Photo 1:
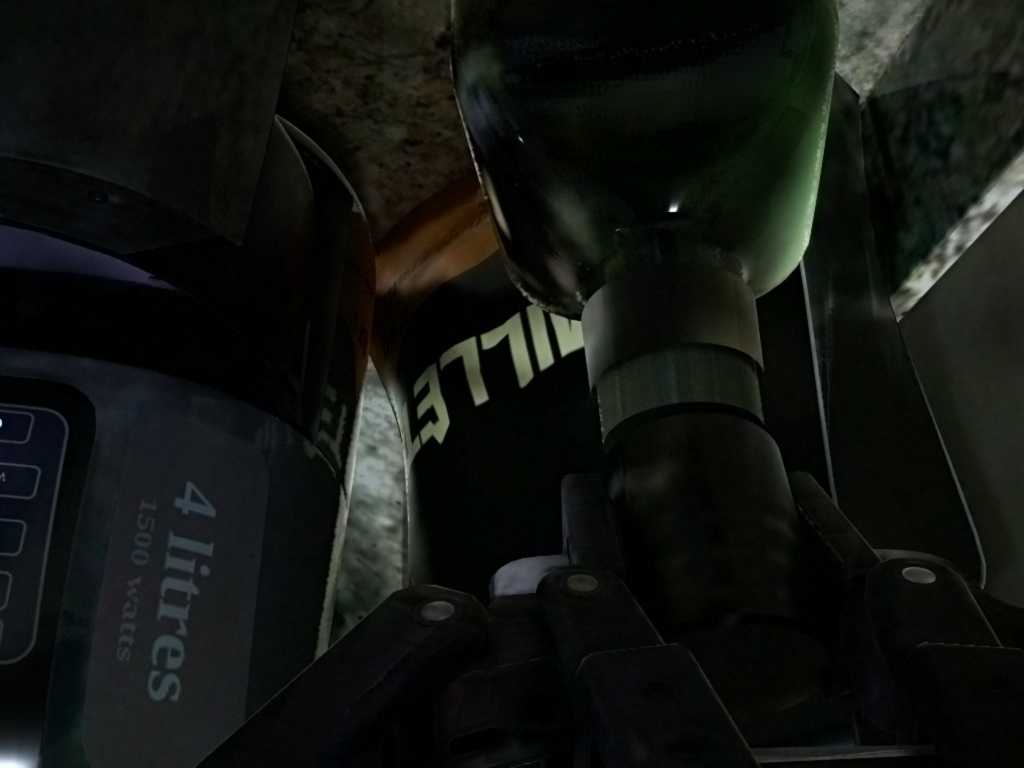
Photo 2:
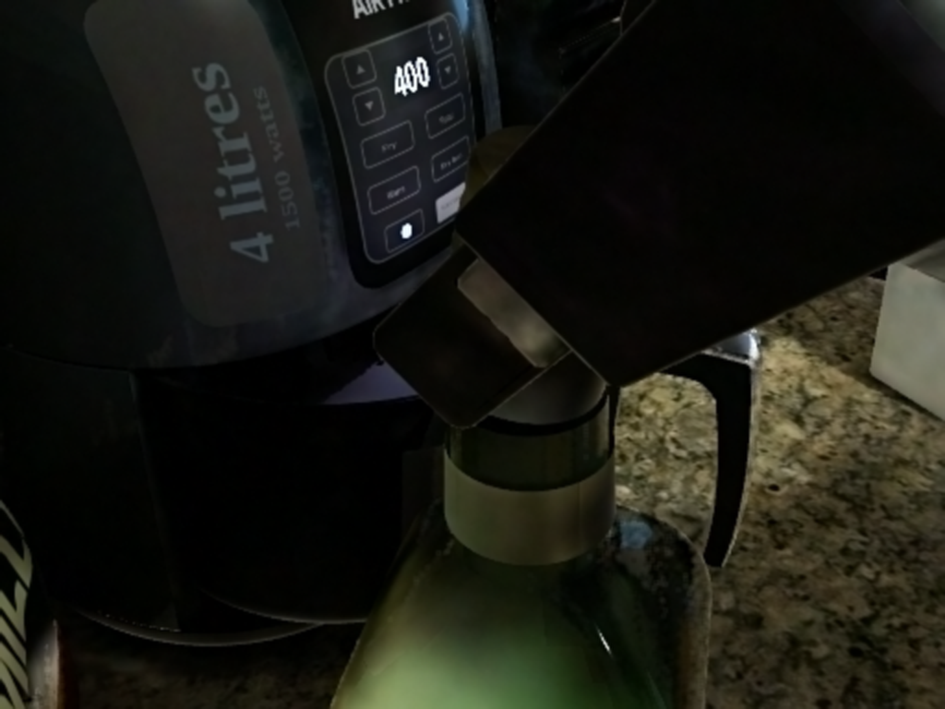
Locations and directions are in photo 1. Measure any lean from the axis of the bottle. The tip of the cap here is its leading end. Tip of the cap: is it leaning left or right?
Left.
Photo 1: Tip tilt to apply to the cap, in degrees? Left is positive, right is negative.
-3°
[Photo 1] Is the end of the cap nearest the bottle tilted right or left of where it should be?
left
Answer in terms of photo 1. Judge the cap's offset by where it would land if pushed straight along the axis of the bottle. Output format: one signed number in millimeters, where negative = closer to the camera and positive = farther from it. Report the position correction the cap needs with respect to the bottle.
-1.9
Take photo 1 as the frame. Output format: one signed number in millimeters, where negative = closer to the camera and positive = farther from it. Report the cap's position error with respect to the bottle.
1.9
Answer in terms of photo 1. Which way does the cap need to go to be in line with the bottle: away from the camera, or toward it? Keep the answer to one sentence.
It needs to go toward the camera.
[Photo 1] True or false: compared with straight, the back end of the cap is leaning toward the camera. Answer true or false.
true
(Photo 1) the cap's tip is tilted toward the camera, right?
no
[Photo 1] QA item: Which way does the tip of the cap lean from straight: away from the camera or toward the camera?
The tip leans 14° away from the camera.
